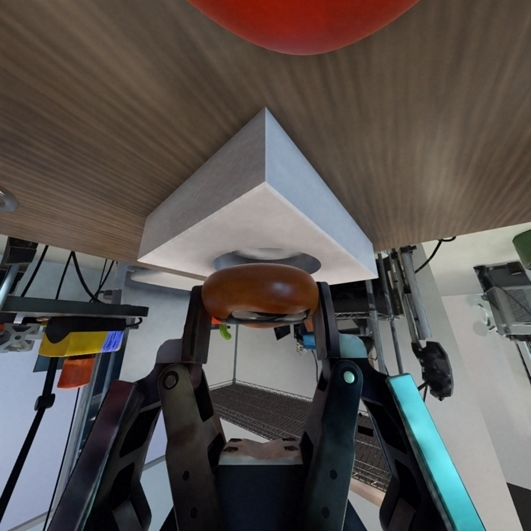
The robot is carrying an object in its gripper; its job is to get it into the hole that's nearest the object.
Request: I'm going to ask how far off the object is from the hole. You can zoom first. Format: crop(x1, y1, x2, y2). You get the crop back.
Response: crop(110, 150, 340, 380)
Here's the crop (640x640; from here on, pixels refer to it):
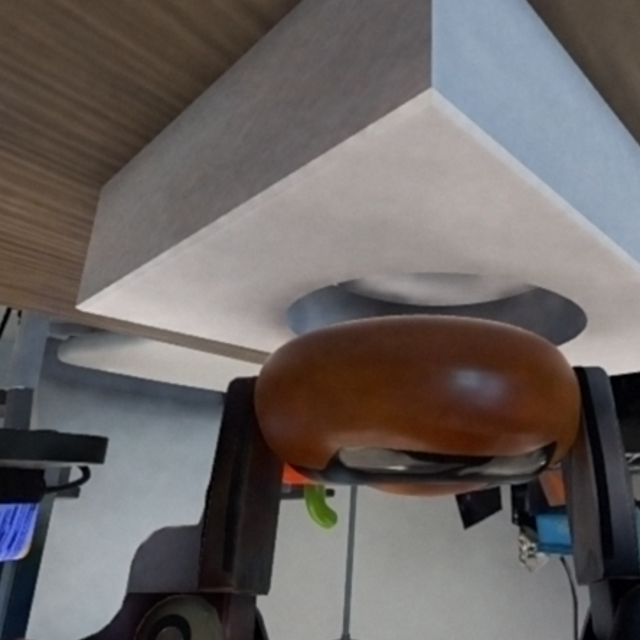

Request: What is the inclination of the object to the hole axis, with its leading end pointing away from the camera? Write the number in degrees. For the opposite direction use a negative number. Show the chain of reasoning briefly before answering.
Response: If it were straight, the object would be seen about 75° from end-on
It's seen about 76° from end-on
Its rear end leans 76 - 75 = 1° away from the camera, so its leading end points towards the camera
=> -1

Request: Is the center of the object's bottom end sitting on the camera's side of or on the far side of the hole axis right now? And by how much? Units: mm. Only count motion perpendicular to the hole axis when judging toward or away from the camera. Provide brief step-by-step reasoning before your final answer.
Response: Leading end at (417, 348), hole at (435, 330)
Gap along the axis ≈ 5.6 mm
Pushed straight in, it lands at (417, 323)
Its miss has a component of 7.7 px towards the camera
Scale that way ≈ 1.37 px/mm
Offset = 7.7 / 1.37 = 5.6 mm
=> 5.6 mm to the camera's side

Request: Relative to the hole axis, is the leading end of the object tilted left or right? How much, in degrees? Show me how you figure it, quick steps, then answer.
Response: Leading end at (417, 348)
20 mm back along its center line: (419, 446)
If it were straight, that would be at (416, 446)
The difference has a component of 3.1 px right
At about 5.05 px/mm, that's 3.1 / 5.05 = 0.6 mm
Its rear end leans asin(0.6 / 20) = 2° that way, so its leading end points left
=> 2 degrees left
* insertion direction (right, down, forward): [0.00, -0.95, 0.31]
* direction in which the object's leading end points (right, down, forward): [-0.03, -0.96, 0.29]
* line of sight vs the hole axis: 73 degrees
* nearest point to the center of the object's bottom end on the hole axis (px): (435, 355)
